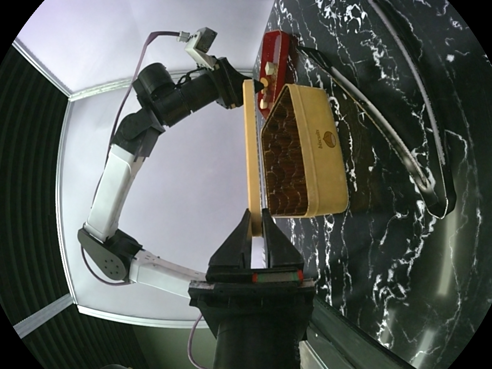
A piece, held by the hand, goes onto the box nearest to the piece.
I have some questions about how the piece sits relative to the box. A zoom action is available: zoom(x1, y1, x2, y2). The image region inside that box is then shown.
zoom(130, 60, 430, 360)
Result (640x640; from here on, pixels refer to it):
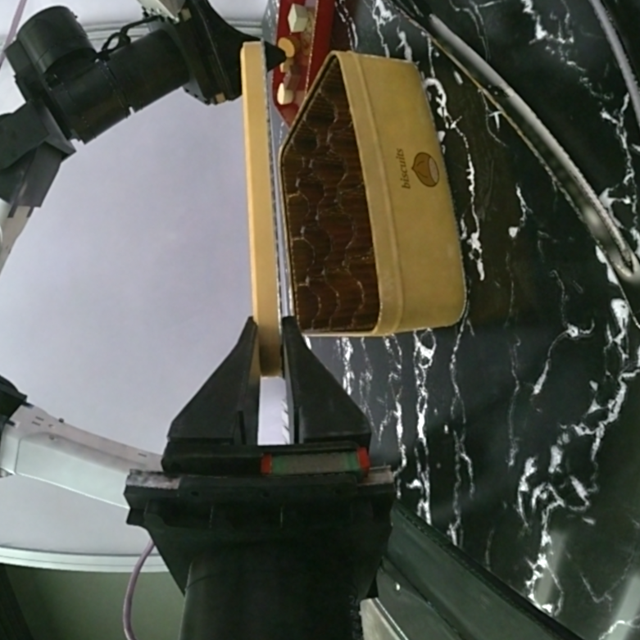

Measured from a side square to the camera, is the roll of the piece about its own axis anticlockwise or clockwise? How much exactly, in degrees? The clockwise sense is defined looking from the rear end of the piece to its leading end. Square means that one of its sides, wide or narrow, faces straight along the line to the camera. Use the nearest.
12° anticlockwise

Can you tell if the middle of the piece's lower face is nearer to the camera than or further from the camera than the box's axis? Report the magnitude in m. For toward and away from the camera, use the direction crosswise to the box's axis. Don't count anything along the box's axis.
Can't tell exactly from this view: probably between 0.0250 m nearer and 0.0150 m nearer. I'd look again from closer, or from another side.

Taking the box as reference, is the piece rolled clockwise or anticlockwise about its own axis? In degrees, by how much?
3° clockwise

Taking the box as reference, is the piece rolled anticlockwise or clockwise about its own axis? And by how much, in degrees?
3° clockwise

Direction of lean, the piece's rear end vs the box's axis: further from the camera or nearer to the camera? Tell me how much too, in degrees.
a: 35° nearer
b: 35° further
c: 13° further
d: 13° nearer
c

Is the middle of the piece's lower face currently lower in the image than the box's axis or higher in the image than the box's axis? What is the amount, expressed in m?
0.0064 m lower

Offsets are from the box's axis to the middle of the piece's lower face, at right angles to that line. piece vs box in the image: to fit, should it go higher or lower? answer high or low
high
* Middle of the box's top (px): (314, 213)
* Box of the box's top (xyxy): [276, 37, 385, 336]
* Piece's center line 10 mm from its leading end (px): (263, 223)
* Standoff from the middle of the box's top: 0.0332 m
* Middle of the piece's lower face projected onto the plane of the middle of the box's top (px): (324, 221)
